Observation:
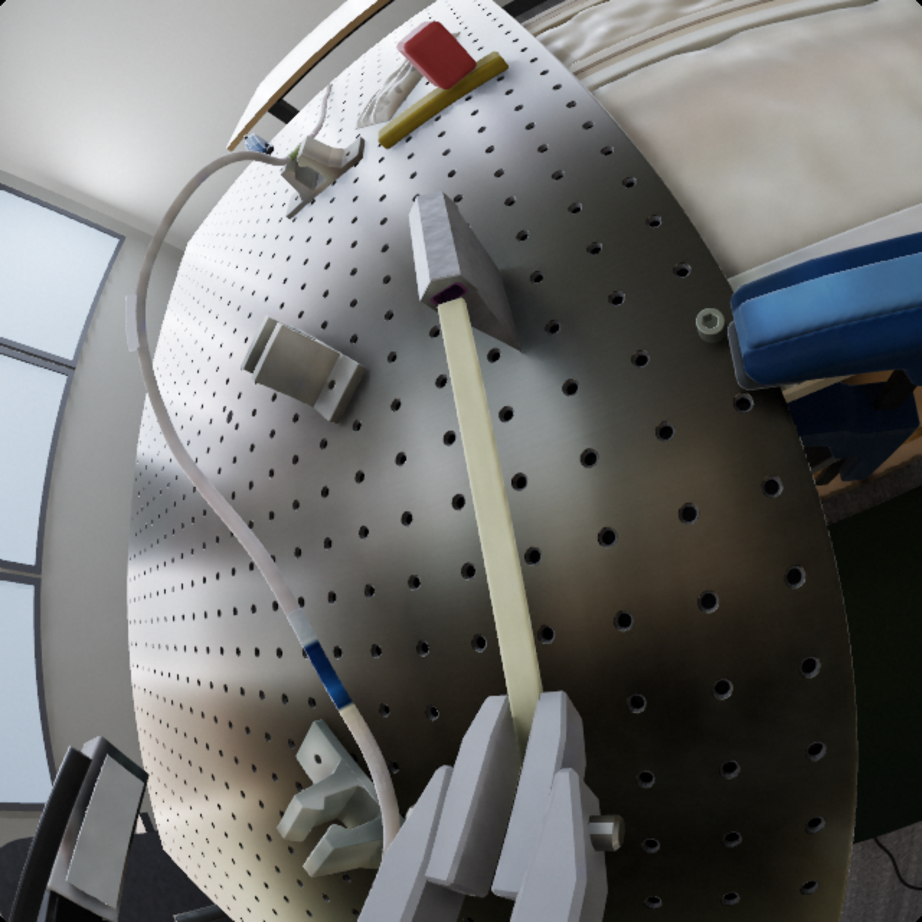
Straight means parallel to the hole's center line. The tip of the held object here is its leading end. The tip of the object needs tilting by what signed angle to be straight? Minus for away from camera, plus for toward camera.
-5.1°
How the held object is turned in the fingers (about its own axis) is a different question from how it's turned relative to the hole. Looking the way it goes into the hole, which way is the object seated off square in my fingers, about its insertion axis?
Clockwise
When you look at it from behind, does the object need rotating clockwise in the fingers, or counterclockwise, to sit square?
counterclockwise
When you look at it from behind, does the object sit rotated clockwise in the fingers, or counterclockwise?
clockwise
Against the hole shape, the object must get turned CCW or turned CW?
CCW
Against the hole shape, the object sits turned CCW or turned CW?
CW
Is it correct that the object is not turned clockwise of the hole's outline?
No
